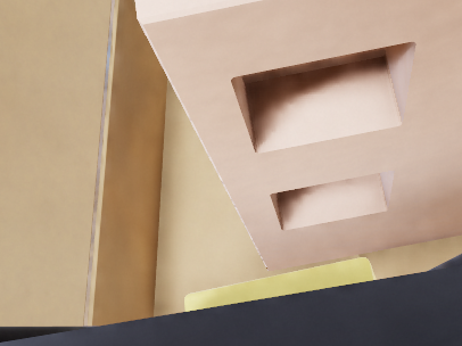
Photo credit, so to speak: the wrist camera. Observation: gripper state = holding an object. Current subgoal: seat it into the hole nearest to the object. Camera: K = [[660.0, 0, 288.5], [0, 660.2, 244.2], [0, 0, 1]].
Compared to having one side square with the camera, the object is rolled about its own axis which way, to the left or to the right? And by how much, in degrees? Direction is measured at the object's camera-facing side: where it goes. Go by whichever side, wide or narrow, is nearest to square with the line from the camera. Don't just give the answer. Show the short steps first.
Across its leading end, its midline runs from [213, 315] to [378, 281]
Square to the camera, that would run from [209, 311] to [378, 286]
So it's rolled about 10° to the left
So: 10° left

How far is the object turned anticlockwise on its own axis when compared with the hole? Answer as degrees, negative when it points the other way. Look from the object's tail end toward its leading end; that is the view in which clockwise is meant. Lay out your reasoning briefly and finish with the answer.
Across its leading end, its midline runs from [213, 315] to [378, 281]
Matched to the hole, that would run from [210, 312] to [378, 284]
So it's rolled about 7° anticlockwise
So: +7

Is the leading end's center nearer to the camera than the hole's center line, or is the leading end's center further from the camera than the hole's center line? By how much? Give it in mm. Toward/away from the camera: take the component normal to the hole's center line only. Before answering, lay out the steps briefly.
Leading end at [293, 298], hole at [326, 104]
Gap along the axis ≈ 38.2 mm
Pushed straight in, it lands at [259, 102]
Its miss has a component of 15.0 px nearer to the camera
Scale that way ≈ 2.51 px/mm
Offset = 15.0 / 2.51 = 6.0 mm
So: 6.0 mm nearer

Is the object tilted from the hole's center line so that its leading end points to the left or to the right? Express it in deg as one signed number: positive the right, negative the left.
+1

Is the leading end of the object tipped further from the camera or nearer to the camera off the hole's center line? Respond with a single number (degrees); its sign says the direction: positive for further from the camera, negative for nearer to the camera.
+5

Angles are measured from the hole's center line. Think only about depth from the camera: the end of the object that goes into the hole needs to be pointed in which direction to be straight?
Toward the camera
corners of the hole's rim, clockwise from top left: [229, 78], [416, 40], [402, 125], [255, 154]
